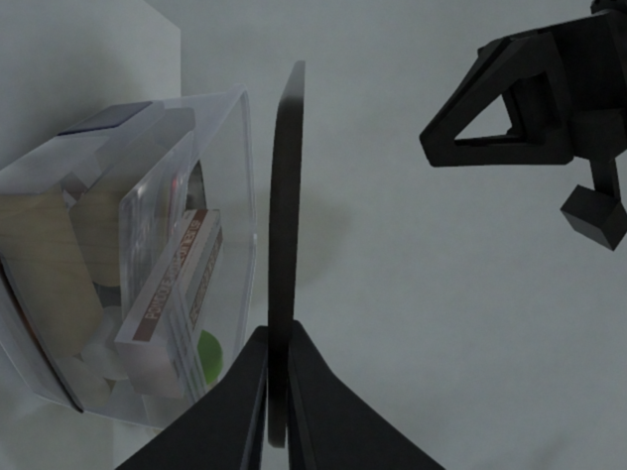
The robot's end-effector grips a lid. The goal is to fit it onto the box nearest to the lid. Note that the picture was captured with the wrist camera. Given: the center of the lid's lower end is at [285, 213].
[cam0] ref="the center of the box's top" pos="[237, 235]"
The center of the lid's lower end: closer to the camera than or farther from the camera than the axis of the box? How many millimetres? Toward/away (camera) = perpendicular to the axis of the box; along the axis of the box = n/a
Hard to tell from this view: somewhere between 17.0 mm closer and 3.0 mm closer. A closer look or another angle would help.

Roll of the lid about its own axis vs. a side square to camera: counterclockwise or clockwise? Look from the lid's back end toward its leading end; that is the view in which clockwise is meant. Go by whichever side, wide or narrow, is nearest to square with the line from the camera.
counterclockwise

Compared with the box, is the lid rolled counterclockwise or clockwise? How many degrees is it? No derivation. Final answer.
1.3 degrees clockwise

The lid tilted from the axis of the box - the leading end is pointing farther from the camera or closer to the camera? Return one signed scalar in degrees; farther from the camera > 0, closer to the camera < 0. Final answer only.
0.9

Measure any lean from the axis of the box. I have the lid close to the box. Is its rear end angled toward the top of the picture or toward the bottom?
Bottom

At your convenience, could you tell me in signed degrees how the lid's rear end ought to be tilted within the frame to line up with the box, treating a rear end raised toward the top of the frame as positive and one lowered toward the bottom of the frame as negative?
+3.5°
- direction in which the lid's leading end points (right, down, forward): [-1.00, -0.05, 0.05]
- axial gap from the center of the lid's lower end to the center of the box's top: 23.7 mm
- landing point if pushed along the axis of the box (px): [235, 213]
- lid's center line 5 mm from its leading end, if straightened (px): [296, 212]
